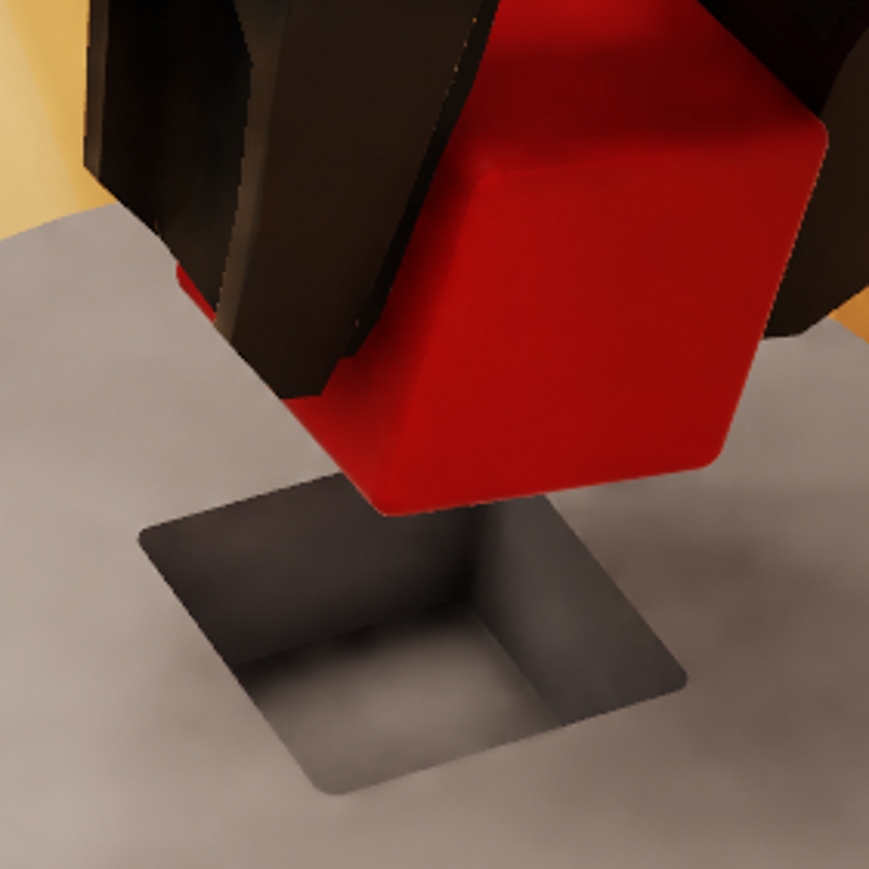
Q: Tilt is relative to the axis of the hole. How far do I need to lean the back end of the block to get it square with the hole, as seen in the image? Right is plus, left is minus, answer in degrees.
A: -7.2°
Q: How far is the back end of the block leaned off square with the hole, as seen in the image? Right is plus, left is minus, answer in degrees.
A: 7.2°
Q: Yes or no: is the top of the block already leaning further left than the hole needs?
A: no
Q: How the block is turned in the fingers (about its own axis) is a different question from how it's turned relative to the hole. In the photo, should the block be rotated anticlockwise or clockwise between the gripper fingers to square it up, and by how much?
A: It should be rotated 2.6° clockwise between the fingers.
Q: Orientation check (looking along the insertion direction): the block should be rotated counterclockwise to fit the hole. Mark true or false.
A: False
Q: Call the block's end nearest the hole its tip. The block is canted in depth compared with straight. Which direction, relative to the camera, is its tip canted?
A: Toward the camera
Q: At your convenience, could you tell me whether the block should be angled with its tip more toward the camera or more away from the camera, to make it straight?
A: Away
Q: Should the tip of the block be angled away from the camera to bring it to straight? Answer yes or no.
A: yes
